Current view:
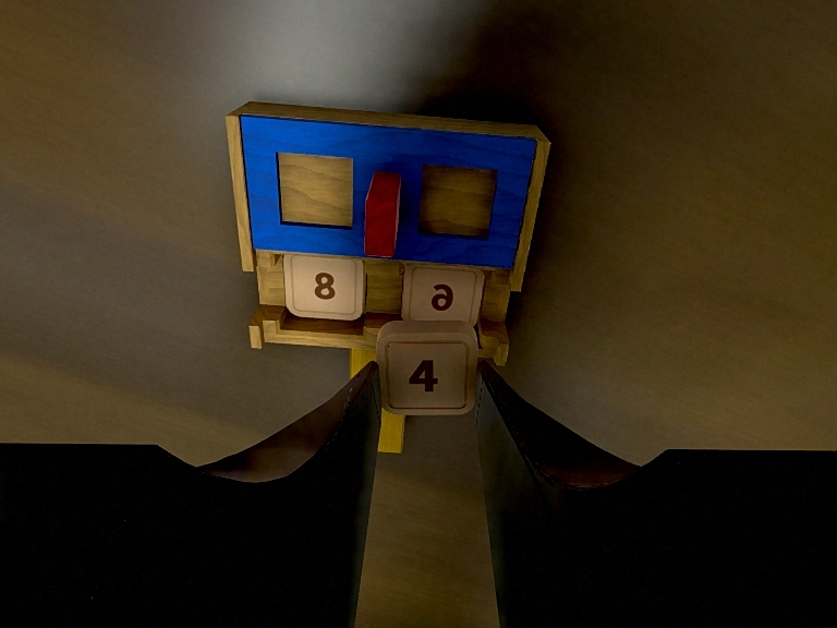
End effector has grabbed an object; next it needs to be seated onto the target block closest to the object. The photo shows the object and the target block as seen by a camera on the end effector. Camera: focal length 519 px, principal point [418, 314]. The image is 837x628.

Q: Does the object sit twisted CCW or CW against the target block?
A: It sits twisted 5° CCW.

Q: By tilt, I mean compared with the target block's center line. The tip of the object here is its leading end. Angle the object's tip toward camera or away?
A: toward

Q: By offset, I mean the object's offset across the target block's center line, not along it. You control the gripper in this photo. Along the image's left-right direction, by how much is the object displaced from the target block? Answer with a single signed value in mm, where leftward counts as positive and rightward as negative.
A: +5.2 mm

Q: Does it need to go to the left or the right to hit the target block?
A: right

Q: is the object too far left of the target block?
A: yes
